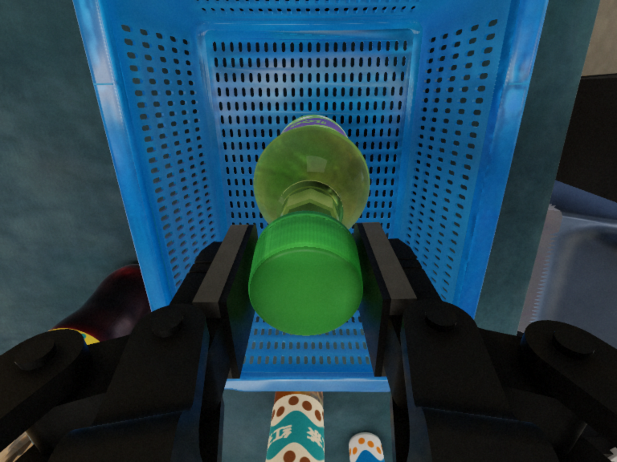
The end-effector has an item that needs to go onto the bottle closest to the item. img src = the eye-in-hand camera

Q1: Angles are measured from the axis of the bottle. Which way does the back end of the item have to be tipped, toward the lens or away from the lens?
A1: Toward the lens
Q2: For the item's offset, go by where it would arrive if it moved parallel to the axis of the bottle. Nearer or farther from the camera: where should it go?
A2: farther
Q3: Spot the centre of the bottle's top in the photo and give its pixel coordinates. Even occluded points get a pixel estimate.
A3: [308, 229]
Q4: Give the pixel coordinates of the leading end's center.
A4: [306, 256]
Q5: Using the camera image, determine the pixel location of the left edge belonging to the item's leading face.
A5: [255, 254]
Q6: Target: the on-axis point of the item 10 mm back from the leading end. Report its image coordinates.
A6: [305, 276]
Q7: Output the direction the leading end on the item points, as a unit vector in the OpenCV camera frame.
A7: [0.00, -0.46, 0.89]
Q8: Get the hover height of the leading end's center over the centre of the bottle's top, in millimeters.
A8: 32.1
